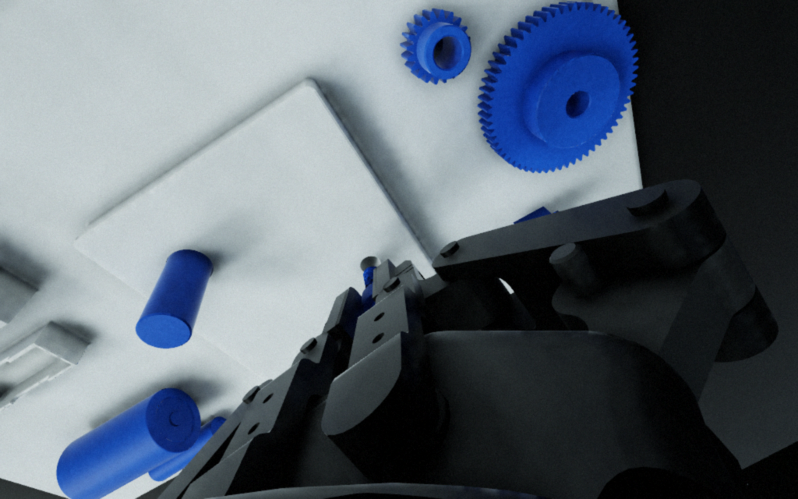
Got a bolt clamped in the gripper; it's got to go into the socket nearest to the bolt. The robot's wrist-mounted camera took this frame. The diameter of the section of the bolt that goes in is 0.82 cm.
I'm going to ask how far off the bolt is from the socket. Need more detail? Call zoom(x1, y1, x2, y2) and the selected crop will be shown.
zoom(300, 240, 400, 340)
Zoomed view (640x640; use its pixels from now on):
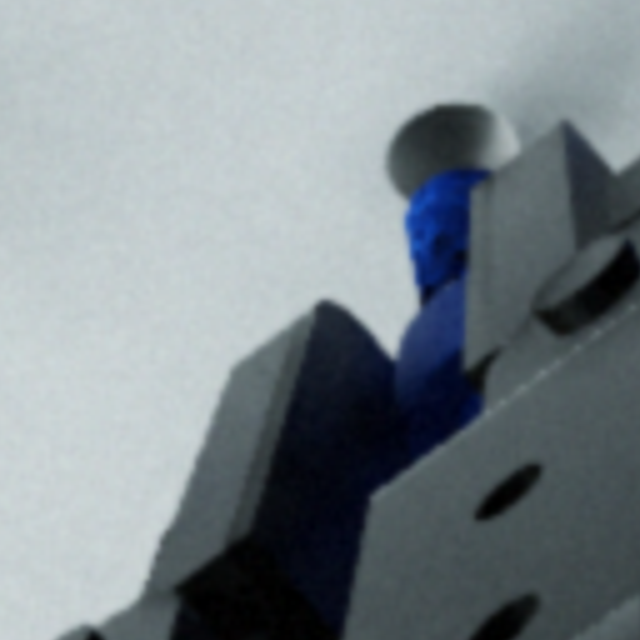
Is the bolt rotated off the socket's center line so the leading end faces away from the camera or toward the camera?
Away
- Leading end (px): [465, 218]
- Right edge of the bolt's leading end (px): [524, 203]
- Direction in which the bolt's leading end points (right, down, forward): [-0.17, -0.37, 0.91]
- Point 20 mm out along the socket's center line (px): [499, 344]
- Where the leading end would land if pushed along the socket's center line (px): [451, 163]
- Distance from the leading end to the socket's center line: 0.04 cm
